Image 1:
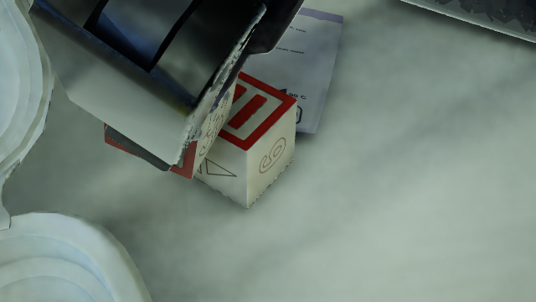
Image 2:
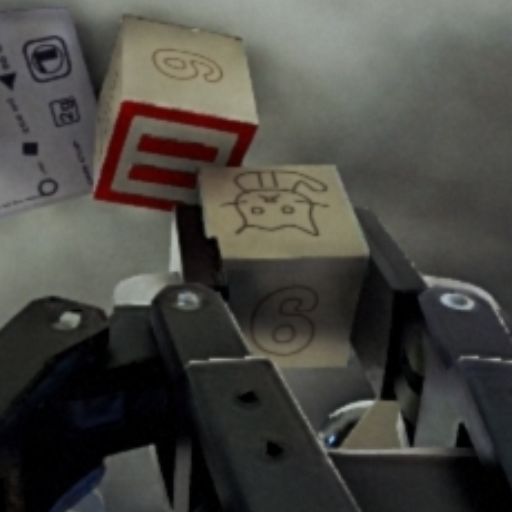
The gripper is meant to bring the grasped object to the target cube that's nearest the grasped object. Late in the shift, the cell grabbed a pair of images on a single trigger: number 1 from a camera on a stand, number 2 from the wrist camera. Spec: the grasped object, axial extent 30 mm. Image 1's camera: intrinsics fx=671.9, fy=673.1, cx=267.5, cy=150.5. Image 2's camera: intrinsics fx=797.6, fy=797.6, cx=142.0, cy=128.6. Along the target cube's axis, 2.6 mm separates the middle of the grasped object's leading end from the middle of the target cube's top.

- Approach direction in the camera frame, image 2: [-0.02, -0.66, 0.75]
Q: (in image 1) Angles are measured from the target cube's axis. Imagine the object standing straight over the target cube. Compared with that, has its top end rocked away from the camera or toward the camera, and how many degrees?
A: Toward the camera, 5 degrees.
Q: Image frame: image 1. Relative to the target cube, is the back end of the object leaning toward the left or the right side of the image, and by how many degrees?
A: Toward the right side, 9 degrees
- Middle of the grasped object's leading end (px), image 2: [261, 219]
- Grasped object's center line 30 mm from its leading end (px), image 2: [283, 316]
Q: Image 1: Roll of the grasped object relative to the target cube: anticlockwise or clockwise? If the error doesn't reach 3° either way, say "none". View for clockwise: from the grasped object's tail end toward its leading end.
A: Anticlockwise
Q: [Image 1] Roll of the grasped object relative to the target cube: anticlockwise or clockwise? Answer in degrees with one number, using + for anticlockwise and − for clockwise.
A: 15
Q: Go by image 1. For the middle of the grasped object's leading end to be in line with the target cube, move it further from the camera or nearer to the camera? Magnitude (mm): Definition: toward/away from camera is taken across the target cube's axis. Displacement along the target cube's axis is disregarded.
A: Further, 10.7 mm
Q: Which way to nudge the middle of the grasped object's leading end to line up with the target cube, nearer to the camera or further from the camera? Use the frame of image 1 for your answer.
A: Further
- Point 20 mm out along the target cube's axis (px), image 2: [177, 235]
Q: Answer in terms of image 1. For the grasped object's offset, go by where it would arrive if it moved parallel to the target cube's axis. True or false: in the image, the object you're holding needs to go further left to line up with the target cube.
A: False
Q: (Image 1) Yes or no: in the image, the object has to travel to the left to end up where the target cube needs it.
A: No
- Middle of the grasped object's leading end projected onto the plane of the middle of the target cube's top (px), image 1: [170, 133]
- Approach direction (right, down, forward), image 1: [-0.02, 0.66, 0.75]
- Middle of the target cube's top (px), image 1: [237, 105]
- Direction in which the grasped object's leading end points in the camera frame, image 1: [-0.18, 0.60, 0.78]
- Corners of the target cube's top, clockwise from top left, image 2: [121, 99], [260, 125], [216, 221], [91, 201]
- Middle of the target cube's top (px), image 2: [172, 164]
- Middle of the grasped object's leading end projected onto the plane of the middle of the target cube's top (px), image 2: [259, 211]
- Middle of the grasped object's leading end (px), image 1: [169, 127]
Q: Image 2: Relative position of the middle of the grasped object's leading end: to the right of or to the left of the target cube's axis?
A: Right
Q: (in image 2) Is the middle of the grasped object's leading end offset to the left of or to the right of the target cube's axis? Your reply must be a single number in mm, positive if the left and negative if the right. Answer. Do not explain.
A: -17.6
